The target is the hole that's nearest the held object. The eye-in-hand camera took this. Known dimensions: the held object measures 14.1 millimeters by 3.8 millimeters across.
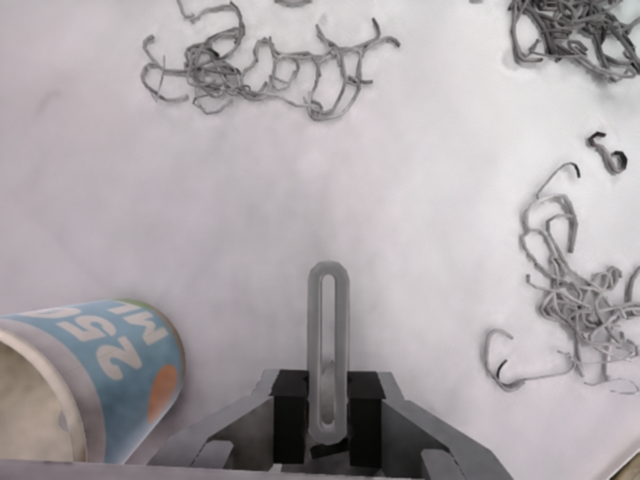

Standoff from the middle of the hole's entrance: 3.2 mm
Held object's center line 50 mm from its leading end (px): (328, 289)

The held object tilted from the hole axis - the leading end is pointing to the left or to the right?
Left

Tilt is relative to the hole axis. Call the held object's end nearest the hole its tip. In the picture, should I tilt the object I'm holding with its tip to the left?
No
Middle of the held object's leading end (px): (327, 442)
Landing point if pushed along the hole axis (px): (330, 452)
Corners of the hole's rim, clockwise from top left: (310, 446), (353, 436), (355, 449), (308, 460)
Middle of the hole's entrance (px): (331, 447)
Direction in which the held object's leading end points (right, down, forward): [-0.01, 1.00, -0.05]

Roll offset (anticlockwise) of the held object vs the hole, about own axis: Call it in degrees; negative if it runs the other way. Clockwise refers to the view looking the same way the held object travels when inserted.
1

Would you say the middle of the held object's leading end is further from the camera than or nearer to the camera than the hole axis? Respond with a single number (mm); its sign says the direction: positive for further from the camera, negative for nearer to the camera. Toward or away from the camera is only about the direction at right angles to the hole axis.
-1.4

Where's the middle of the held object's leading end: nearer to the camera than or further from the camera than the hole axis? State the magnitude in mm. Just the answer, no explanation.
Nearer, 1.4 mm
